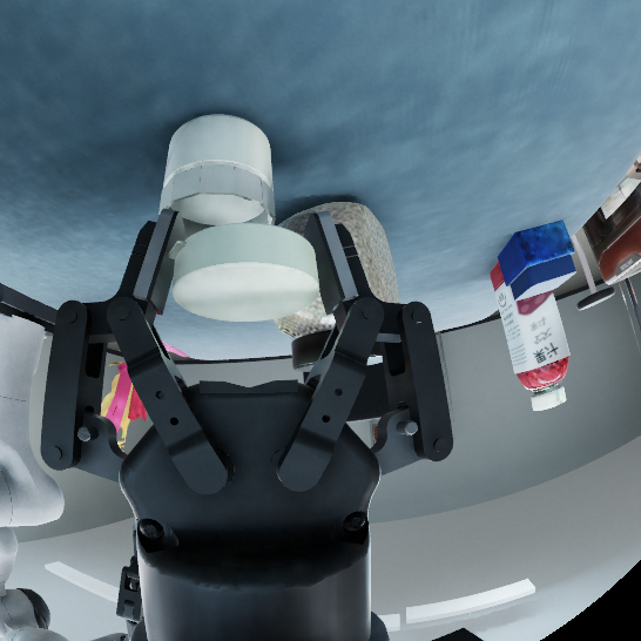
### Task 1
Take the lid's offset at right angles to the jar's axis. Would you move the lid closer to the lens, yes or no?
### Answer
No
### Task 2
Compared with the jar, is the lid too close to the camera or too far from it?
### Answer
Too close
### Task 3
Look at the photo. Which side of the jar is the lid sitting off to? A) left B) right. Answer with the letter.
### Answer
B
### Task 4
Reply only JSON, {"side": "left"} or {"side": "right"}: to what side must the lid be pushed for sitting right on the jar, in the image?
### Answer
{"side": "left"}
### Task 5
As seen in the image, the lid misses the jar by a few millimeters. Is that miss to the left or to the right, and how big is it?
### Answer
To the right, 11.7 mm
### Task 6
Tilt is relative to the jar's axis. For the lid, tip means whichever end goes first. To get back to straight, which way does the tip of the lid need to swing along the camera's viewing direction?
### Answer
Toward the camera
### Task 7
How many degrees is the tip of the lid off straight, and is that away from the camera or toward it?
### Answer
5°, away from the camera
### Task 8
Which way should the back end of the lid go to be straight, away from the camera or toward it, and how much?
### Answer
Away from the camera, 5 degrees.
